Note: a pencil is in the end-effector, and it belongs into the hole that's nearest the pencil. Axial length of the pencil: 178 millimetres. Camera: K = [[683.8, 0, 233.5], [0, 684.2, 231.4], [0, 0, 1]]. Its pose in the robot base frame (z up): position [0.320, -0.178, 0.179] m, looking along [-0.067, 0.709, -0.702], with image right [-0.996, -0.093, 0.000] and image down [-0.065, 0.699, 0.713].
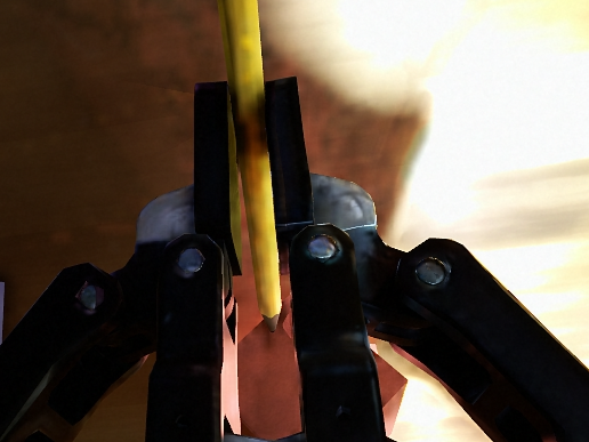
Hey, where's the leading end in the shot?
[272, 330]
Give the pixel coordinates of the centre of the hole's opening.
[299, 324]
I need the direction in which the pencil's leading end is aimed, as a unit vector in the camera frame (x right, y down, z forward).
[0.10, 0.59, 0.80]
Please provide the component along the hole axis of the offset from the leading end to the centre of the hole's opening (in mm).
1 mm
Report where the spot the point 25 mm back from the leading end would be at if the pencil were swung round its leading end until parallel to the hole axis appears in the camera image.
[267, 298]
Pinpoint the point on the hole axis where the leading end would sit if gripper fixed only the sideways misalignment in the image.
[299, 323]
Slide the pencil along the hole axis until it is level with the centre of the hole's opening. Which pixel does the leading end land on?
[272, 332]
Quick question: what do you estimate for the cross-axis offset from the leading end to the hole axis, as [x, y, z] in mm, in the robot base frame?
[-9.3, -2.4, -2.1]
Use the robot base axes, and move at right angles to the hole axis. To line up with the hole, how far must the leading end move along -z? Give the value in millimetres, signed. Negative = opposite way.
+2
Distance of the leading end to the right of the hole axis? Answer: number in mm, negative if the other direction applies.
-10
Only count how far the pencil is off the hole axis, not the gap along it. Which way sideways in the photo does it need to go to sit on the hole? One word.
right
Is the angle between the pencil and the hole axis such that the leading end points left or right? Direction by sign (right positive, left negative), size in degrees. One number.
-1
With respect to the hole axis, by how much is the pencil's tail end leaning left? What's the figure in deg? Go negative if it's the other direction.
-1
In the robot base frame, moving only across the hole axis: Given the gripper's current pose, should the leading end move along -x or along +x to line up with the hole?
-x
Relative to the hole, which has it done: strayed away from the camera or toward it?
toward
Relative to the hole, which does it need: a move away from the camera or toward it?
away
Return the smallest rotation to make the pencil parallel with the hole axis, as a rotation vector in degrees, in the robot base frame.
[-4, -1, 1]
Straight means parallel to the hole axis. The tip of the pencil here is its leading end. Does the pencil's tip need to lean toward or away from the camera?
It needs to lean away from the camera.
